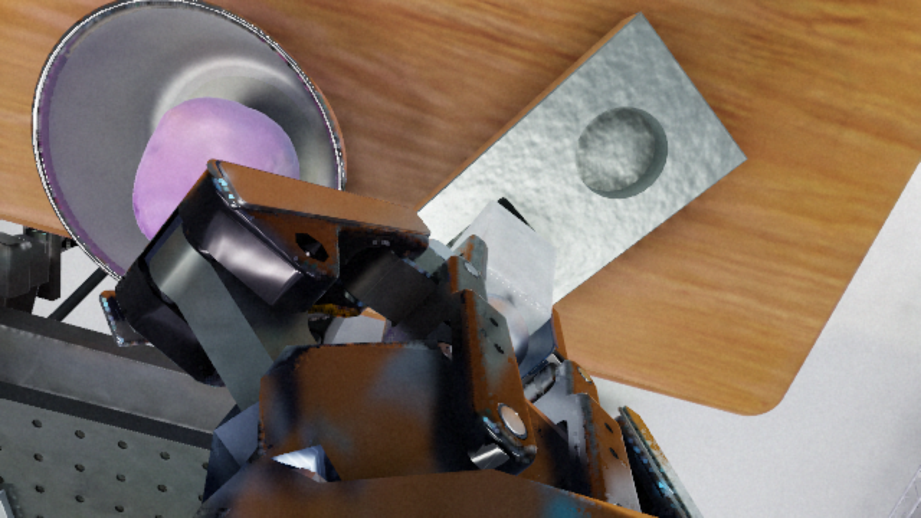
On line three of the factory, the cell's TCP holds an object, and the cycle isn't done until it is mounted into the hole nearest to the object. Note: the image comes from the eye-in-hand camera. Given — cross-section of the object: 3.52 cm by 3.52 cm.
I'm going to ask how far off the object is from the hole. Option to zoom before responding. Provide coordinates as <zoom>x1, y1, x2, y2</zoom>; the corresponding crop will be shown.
<zoom>370, 120, 610, 360</zoom>
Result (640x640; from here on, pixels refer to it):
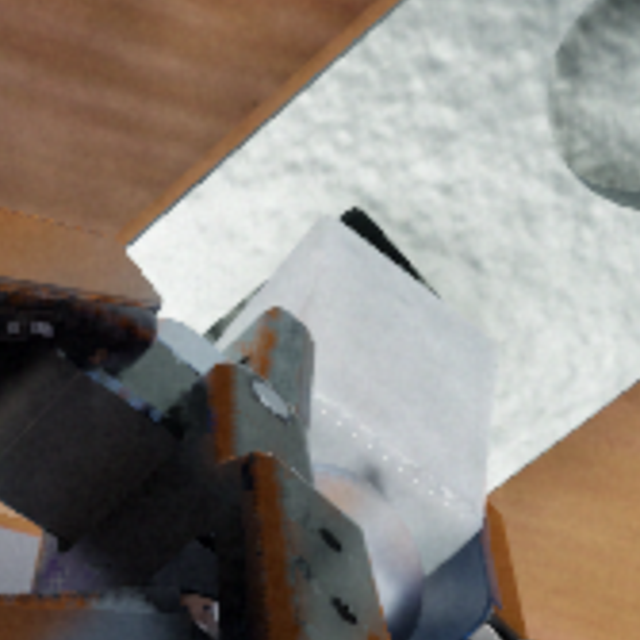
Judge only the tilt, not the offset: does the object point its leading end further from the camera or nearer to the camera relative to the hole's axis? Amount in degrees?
2° nearer
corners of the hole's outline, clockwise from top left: [186, 347], [356, 201], [503, 368], [332, 502]
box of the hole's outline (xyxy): [186, 201, 503, 502]
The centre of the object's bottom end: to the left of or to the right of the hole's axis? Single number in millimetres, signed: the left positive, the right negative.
0.0
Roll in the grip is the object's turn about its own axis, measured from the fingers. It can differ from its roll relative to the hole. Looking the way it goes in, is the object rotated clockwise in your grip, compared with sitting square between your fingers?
No
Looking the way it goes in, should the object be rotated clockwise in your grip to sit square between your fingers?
Yes
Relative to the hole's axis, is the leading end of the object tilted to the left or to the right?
right
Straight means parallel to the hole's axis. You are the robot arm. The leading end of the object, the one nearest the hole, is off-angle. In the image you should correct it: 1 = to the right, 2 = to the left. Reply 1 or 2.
2
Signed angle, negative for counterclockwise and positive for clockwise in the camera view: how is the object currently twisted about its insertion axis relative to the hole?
-11°
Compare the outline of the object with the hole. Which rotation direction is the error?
Counterclockwise
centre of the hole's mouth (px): [344, 358]
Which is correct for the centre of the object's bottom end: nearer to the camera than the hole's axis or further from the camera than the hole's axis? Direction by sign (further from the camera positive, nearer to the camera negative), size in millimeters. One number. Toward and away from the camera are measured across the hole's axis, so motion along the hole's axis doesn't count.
-0.8
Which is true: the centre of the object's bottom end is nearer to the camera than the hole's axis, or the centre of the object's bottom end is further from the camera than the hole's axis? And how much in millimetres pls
0.8 mm nearer
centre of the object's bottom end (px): [344, 360]
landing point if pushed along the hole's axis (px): [343, 353]
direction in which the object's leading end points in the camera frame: [0.13, -0.37, 0.92]
